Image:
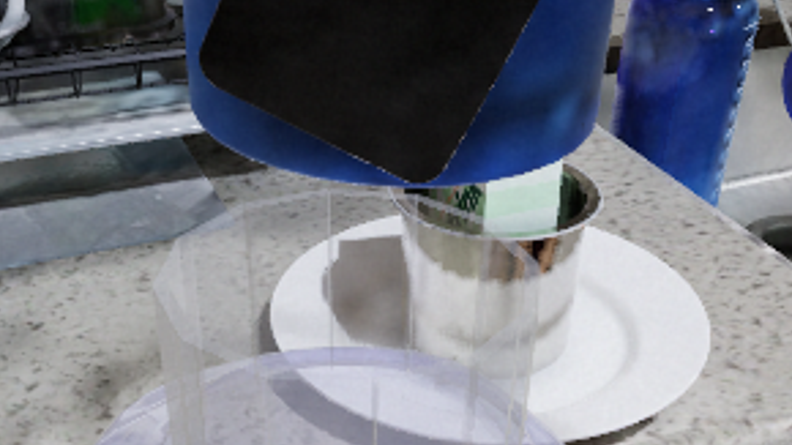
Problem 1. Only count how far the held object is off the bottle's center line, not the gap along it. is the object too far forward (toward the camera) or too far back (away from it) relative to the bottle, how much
too far back, 21.7 mm
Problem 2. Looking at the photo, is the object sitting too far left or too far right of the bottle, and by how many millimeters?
Too far right, 4.0 mm
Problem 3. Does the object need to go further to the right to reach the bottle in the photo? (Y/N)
N
